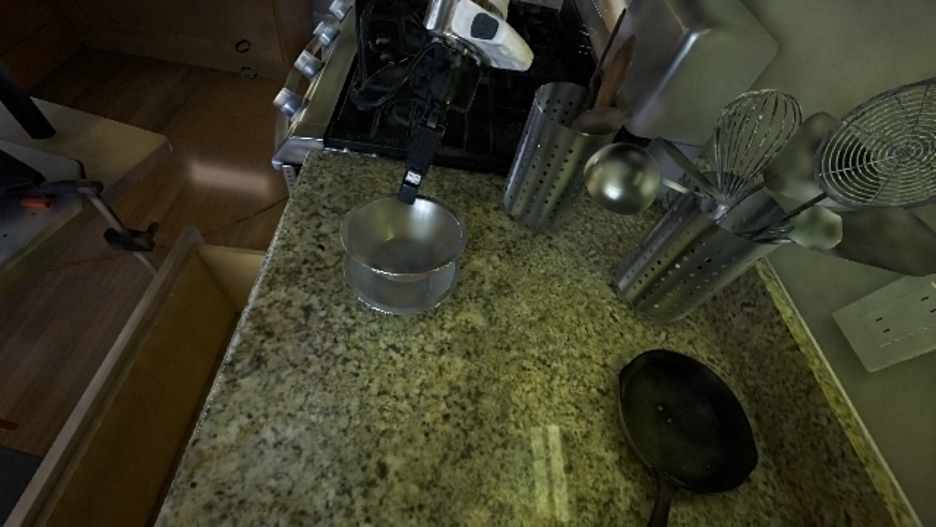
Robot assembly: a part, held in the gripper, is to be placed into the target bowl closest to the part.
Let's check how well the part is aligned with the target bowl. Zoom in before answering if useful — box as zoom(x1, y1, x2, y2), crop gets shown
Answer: zoom(300, 200, 510, 410)
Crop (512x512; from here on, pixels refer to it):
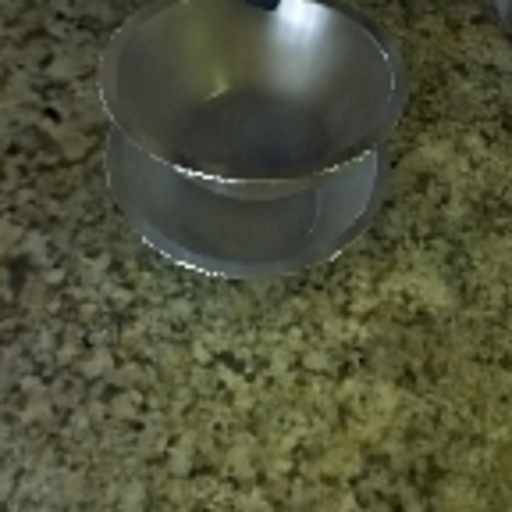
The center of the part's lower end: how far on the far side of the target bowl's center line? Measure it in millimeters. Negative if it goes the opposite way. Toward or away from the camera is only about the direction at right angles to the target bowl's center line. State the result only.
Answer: +1
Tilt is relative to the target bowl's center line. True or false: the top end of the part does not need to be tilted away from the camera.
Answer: True
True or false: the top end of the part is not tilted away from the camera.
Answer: False
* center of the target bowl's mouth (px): [252, 152]
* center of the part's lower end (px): [255, 145]
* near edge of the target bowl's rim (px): [242, 264]
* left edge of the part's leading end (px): [178, 141]
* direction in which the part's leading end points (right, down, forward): [-0.13, 0.71, 0.70]
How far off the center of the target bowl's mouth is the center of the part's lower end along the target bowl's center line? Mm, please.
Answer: Unclear at this size: roughly 0 to 27 mm. A closer look would help.
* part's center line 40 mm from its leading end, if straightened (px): [260, 93]
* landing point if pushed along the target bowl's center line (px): [255, 152]
